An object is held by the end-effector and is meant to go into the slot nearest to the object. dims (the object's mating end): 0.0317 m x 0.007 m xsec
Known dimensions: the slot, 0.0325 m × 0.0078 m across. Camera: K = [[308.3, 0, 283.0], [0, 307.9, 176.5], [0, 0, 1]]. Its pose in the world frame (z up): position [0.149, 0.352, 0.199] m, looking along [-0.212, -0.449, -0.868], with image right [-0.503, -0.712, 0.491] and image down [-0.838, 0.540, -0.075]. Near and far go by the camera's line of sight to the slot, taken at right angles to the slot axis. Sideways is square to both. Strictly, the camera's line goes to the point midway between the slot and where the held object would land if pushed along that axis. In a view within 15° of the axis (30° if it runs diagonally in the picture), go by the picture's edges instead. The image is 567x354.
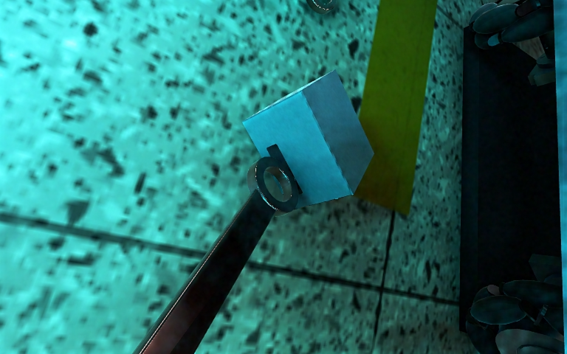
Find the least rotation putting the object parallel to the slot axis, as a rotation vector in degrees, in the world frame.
[-3, 3, -5]

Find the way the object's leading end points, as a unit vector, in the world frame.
[0.10, -0.87, -0.48]

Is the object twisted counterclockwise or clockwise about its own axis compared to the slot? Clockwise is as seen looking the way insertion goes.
Counterclockwise

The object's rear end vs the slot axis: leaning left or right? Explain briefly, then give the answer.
Leading end at (283, 170)
50 mm back along its center line: (246, 228)
If it were straight, that would be at (235, 220)
The difference has a component of 13.3 px right
At about 2.28 px/mm, that's 13.3 / 2.28 = 5.8 mm
Its rear end leans asin(5.8 / 50) = 7° that way, so its leading end points left
Final answer: Right
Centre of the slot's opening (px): (284, 170)
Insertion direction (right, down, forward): [0.43, -0.46, 0.78]
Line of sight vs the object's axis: 37°
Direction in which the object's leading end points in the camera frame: [0.33, -0.52, 0.79]
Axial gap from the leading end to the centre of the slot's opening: 1.0 mm
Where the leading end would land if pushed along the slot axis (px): (284, 170)
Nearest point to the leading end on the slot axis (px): (284, 171)
